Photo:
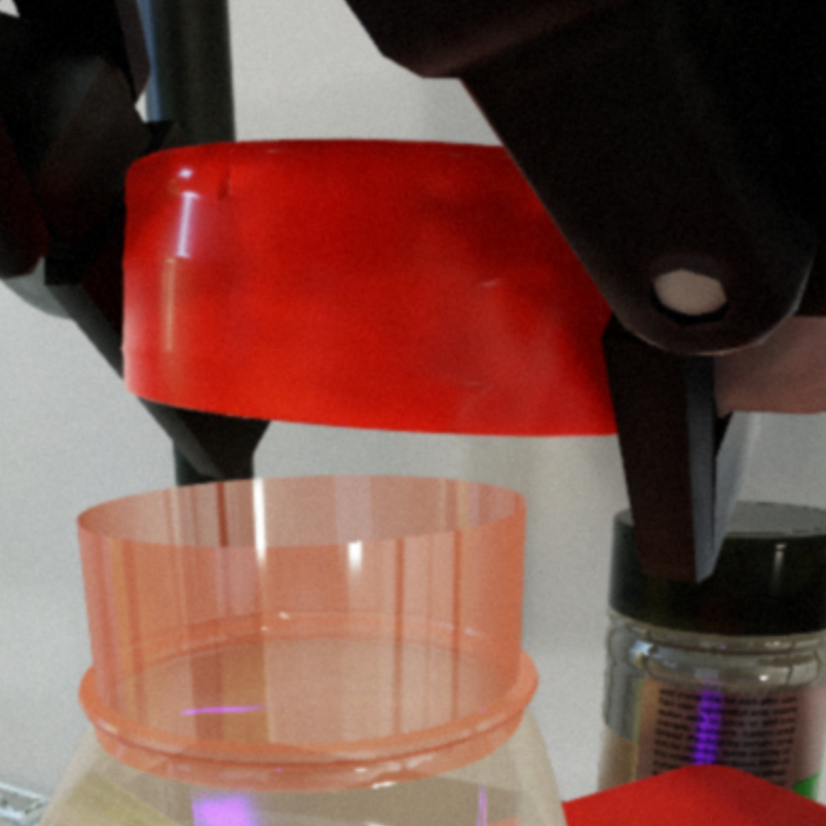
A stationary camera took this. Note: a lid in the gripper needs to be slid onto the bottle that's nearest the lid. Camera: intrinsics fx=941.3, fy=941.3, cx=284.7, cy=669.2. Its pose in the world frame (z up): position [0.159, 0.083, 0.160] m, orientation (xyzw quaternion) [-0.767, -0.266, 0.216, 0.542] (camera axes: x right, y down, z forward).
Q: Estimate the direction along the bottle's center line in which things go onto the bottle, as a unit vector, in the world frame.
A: [0.00, 0.00, -1.00]

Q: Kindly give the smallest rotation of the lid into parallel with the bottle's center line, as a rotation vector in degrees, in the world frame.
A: [1, -6, 0]

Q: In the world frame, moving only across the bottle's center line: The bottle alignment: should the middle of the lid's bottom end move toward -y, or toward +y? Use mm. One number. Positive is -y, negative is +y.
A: 5

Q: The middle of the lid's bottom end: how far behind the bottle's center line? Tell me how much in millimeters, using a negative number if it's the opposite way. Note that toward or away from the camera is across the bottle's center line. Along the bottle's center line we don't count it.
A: -1

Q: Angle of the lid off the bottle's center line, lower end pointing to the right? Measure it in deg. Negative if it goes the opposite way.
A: -6

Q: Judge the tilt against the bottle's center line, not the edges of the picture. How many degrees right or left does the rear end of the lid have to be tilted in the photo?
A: 6° left.

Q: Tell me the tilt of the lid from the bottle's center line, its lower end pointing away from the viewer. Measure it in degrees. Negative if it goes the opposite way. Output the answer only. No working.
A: 2

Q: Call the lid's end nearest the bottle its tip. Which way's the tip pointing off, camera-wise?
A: Away from the camera.
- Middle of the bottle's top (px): [306, 662]
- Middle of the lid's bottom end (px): [391, 400]
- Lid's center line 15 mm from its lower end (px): [406, 242]
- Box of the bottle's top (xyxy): [77, 605, 538, 753]
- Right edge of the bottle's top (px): [536, 657]
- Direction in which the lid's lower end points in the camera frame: [-0.05, 0.93, 0.36]
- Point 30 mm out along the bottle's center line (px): [295, 393]
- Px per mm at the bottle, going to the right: 8.6
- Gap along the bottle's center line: 29 mm
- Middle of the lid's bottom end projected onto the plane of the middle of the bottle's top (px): [393, 663]
